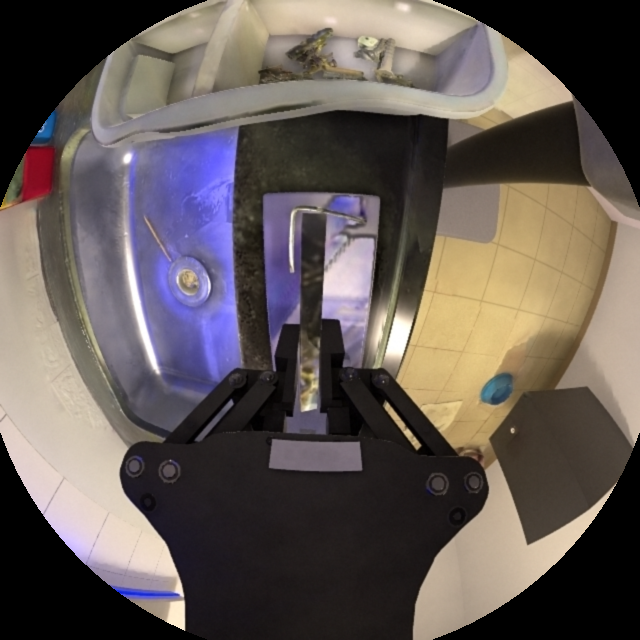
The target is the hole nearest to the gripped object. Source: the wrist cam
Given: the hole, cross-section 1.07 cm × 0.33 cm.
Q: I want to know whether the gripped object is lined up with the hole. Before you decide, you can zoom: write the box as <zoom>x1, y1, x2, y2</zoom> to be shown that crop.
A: <zoom>240, 360, 360, 480</zoom>
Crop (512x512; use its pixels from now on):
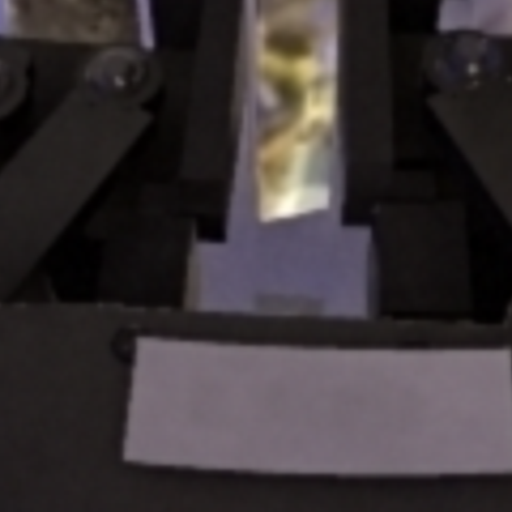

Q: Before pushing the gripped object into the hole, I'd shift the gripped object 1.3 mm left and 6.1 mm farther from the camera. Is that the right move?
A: Not yet. Tilt the gripped object's tail end 2° left, pivoting on its leading end. Twist it 25° clockwise, as seen from its tail end. Then make that move, and push it straight in.

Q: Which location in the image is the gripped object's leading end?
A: [293, 211]

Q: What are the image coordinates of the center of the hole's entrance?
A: [288, 303]

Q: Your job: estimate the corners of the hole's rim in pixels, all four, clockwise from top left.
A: [253, 291], [326, 298], [324, 316], [250, 309]

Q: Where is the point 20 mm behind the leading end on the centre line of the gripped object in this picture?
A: [295, 93]

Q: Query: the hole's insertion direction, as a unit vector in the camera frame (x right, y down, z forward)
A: [0.00, 0.89, 0.46]

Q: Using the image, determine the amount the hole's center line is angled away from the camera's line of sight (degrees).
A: 36

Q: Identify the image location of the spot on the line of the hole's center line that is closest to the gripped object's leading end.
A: [281, 176]

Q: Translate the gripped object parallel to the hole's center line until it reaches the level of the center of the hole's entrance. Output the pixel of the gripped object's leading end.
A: [299, 337]
